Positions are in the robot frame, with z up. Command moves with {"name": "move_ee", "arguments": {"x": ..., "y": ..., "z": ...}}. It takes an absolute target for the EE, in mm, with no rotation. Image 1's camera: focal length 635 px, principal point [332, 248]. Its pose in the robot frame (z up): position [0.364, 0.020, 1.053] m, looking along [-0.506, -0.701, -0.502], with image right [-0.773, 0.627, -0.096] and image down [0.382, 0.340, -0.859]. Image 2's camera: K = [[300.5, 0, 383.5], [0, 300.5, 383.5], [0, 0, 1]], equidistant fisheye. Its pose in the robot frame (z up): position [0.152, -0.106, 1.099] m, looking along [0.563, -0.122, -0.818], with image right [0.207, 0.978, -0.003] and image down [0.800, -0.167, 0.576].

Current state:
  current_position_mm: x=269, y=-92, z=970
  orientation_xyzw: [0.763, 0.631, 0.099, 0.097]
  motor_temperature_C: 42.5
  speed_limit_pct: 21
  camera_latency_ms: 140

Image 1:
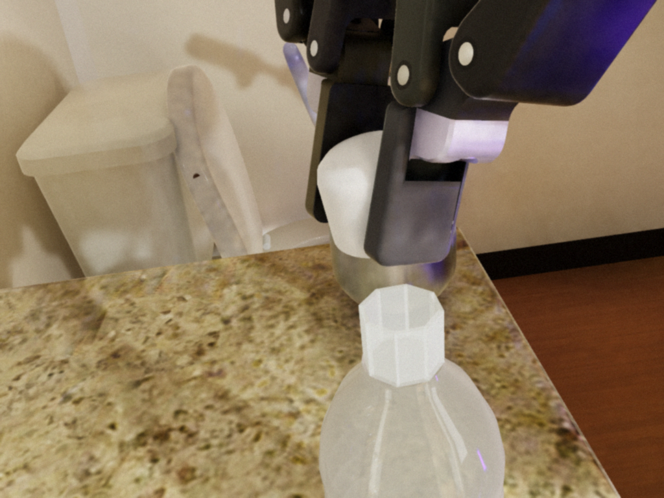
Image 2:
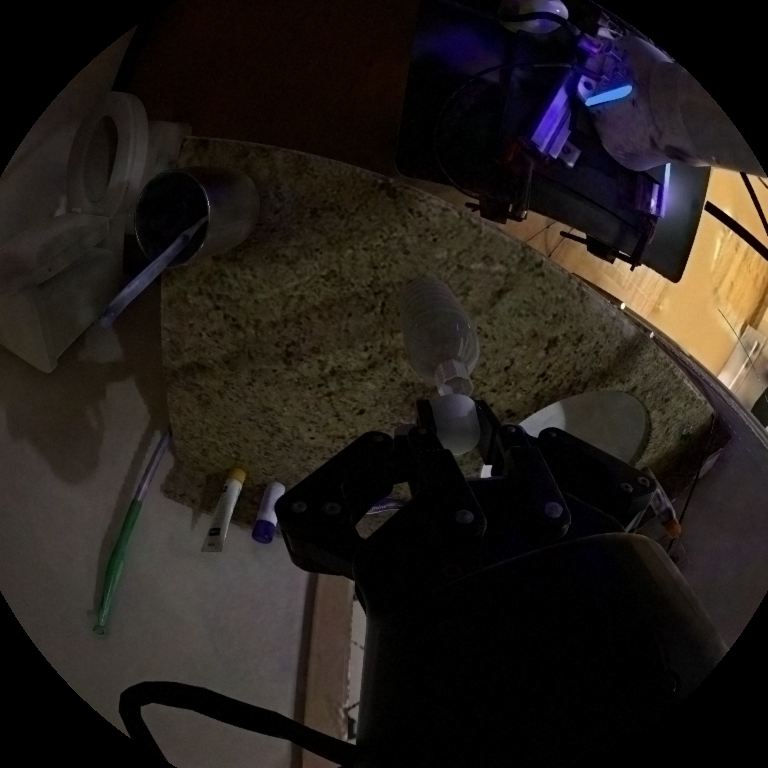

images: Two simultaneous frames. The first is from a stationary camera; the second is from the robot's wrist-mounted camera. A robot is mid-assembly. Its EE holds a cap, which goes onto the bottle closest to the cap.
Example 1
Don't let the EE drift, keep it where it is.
{"name": "move_ee", "arguments": {"x": 269, "y": -92, "z": 970}}
